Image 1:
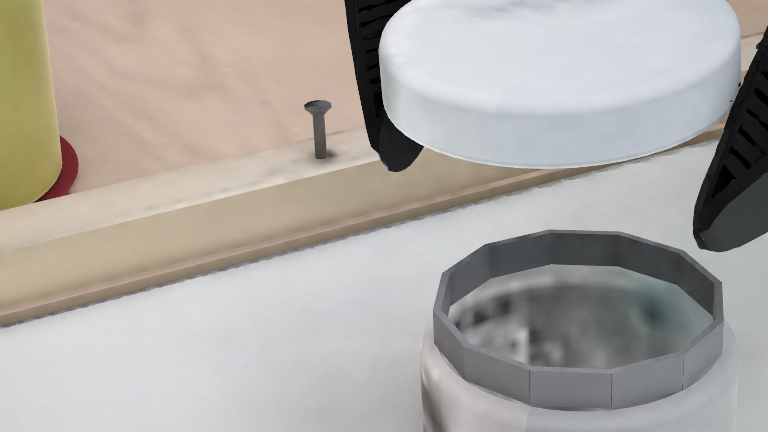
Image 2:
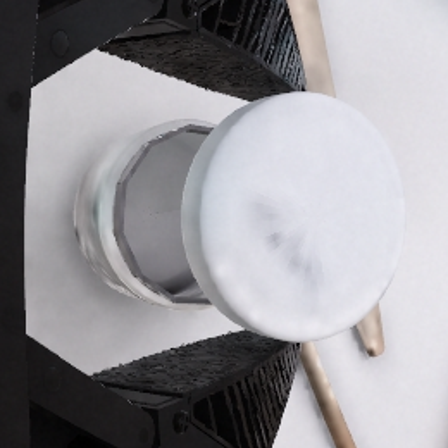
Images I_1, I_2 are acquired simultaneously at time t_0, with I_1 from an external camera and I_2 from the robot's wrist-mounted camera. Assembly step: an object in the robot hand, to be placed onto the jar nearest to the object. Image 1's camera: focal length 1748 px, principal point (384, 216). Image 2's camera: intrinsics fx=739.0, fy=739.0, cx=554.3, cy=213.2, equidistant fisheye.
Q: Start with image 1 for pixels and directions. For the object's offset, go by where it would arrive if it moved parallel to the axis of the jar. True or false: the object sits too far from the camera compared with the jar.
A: False
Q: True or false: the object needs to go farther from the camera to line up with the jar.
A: True
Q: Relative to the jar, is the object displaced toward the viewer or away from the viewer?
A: Toward the viewer
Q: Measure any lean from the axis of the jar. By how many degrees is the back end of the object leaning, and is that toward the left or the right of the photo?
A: 2°, toward the left.
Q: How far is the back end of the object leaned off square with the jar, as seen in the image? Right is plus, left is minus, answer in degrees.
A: -2°
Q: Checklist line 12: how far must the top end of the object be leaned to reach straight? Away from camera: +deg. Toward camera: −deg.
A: 3°
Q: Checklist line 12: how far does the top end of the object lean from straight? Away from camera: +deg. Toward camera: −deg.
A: -3°
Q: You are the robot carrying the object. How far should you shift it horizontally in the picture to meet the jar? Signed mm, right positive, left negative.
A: +4 mm
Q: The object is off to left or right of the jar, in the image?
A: Left
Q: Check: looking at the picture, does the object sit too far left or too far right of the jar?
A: Too far left
